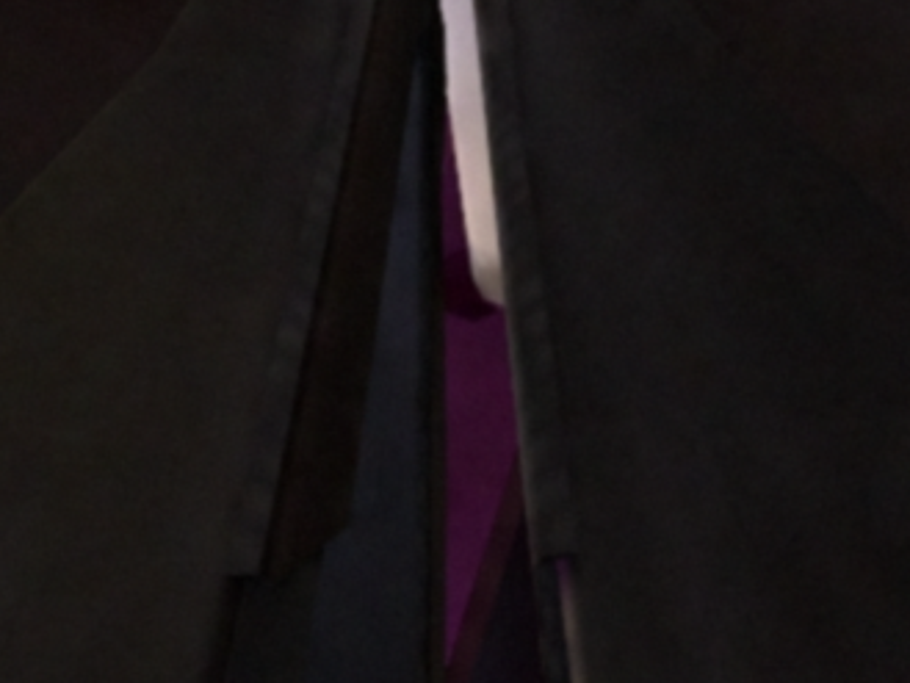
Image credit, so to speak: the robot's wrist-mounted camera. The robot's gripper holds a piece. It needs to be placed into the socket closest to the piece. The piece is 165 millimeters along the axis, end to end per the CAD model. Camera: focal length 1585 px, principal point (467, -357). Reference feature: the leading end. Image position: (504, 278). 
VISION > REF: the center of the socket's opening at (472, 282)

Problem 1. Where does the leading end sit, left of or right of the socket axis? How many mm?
Right, 3.2 mm
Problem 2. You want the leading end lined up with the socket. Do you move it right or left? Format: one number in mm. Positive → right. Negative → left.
-3.2
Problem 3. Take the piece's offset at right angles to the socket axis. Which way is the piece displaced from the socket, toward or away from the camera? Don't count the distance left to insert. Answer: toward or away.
toward
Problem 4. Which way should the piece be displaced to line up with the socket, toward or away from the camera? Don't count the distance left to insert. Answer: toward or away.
away
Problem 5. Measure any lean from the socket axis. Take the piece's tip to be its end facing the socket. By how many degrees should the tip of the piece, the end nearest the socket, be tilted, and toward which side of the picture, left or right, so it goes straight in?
3.1° to the left
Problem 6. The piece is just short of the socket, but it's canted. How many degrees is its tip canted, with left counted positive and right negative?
-3.1°
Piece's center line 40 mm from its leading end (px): (480, 74)
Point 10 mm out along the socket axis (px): (471, 242)
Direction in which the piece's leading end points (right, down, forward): [0.06, 0.69, 0.72]
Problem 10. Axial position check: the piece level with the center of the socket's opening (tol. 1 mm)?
No
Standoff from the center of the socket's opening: 4.3 mm
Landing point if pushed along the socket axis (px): (504, 295)
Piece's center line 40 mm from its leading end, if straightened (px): (508, 81)
